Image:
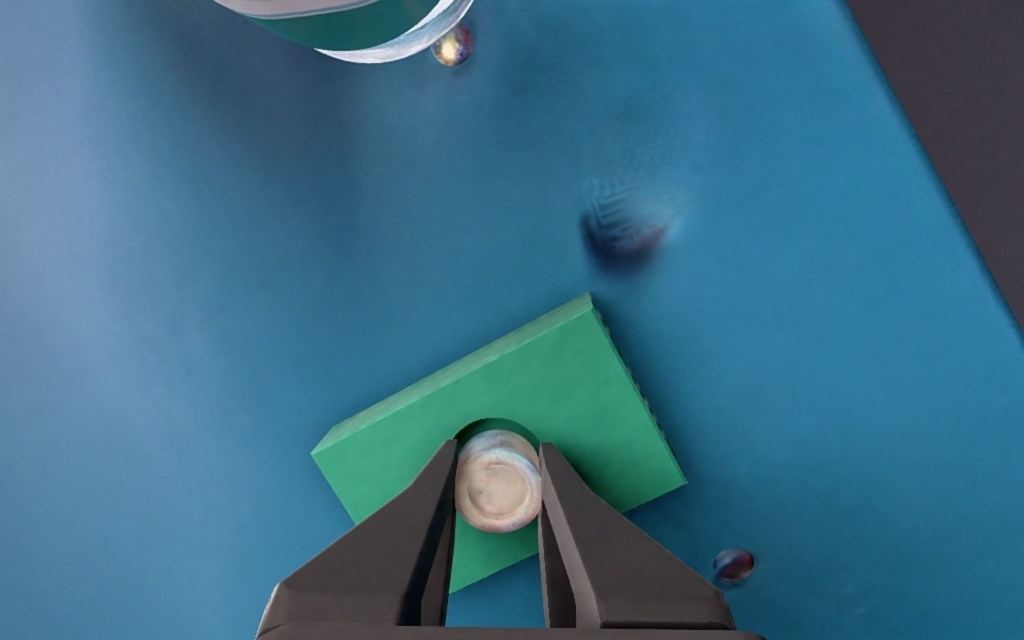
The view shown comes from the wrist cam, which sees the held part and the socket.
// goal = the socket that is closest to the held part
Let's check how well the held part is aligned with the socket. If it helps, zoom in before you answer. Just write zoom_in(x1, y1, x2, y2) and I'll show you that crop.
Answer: zoom_in(370, 360, 560, 550)
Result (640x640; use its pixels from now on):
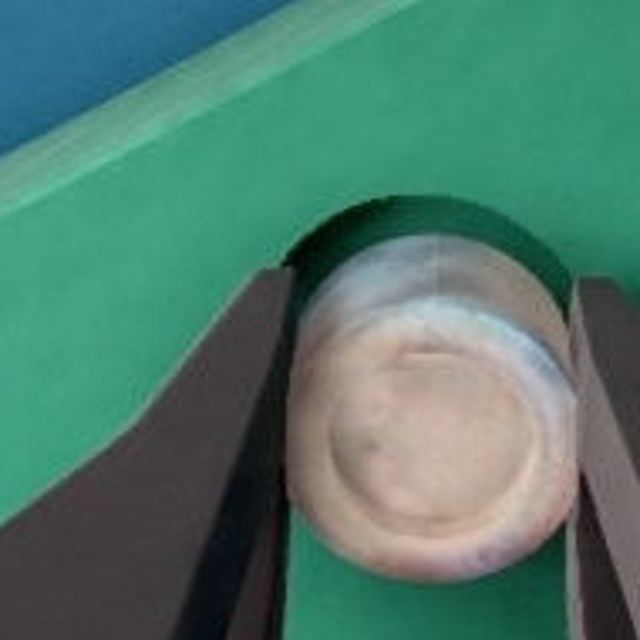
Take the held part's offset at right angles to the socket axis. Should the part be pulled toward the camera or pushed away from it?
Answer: pushed
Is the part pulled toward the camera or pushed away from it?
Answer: pulled
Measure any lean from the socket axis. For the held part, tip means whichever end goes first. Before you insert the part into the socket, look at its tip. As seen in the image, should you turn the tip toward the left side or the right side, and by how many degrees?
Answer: The right side, 5 degrees
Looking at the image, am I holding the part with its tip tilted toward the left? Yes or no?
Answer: Yes
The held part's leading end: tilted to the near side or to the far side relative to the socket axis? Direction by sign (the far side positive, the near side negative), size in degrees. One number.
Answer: 1
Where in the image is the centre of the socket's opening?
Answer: [427, 358]
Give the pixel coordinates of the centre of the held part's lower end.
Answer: [432, 367]
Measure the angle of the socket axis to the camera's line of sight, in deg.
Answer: 25 deg
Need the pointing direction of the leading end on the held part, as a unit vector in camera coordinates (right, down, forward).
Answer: [-0.03, -0.21, 0.98]
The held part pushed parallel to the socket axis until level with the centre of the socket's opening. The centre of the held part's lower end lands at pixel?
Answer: [435, 350]
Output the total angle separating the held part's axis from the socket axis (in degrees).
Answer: 5 deg
